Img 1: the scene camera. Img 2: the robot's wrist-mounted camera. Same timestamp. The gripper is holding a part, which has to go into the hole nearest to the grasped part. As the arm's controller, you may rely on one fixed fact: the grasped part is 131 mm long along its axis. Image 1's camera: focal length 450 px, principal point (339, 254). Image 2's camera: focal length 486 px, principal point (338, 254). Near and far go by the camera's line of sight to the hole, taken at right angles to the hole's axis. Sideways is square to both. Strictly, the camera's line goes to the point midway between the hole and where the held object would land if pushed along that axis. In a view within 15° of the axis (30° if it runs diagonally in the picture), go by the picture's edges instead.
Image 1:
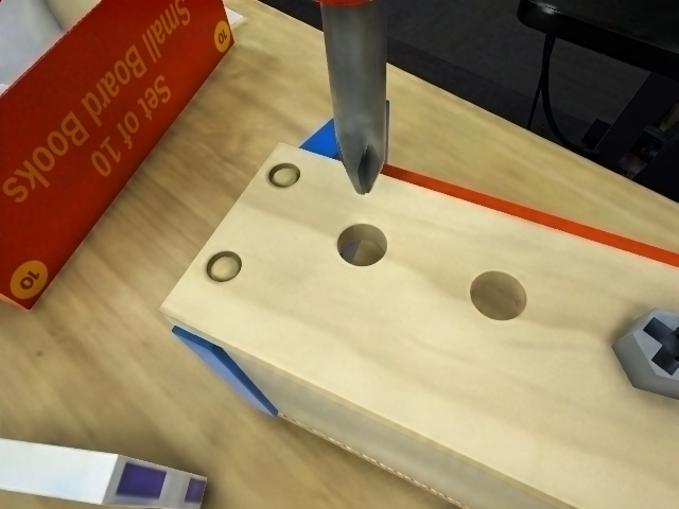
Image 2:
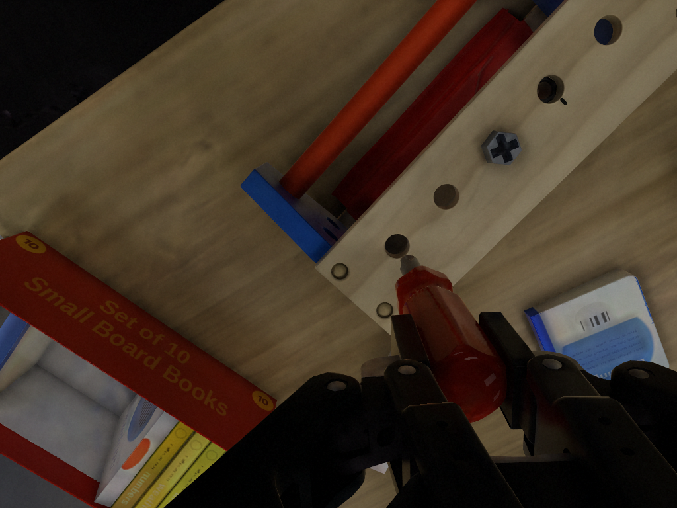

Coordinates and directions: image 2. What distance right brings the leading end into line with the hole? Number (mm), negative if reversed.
-2
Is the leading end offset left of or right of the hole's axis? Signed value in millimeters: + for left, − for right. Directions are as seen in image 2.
-2
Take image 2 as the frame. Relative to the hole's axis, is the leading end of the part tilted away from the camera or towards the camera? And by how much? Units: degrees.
towards, 1 degree
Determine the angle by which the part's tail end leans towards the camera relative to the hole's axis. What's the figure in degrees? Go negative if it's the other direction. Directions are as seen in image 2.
-1
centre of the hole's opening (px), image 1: (362, 244)
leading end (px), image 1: (363, 188)
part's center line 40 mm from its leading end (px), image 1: (355, 37)
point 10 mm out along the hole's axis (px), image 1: (361, 225)
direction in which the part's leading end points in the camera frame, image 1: [0.08, 0.50, 0.86]
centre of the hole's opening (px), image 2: (397, 246)
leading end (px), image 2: (405, 258)
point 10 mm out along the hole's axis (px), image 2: (399, 250)
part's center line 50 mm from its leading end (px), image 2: (421, 290)
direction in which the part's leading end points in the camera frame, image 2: [0.00, -0.28, 0.96]
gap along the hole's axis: 28 mm
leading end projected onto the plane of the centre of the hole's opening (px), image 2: (399, 245)
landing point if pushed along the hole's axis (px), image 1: (365, 248)
